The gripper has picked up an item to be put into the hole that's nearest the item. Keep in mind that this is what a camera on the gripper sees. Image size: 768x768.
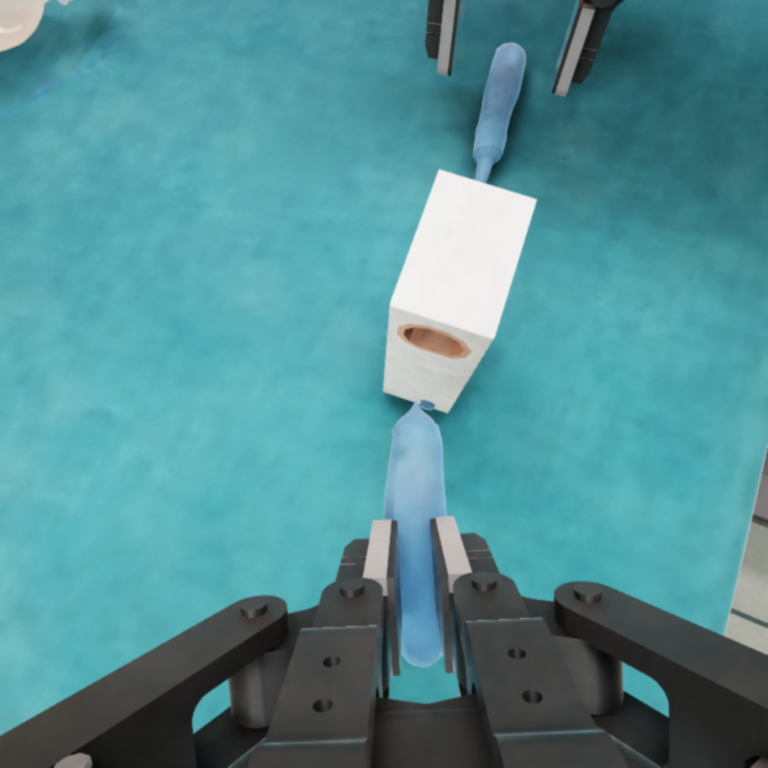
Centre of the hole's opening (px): x=433, y=342
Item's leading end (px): x=415, y=399
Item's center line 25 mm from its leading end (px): x=415, y=485
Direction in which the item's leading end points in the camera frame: [0.03, -0.96, 0.26]
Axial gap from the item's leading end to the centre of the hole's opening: 15.8 mm
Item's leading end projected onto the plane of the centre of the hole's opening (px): x=432, y=350
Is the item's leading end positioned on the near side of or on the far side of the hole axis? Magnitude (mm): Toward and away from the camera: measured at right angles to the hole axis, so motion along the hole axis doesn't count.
7.2 mm to the far side
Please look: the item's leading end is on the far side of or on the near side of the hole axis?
Far side
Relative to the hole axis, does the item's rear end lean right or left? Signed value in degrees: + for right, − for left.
+17
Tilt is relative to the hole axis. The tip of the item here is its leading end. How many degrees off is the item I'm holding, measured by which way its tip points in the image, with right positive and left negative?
-17°
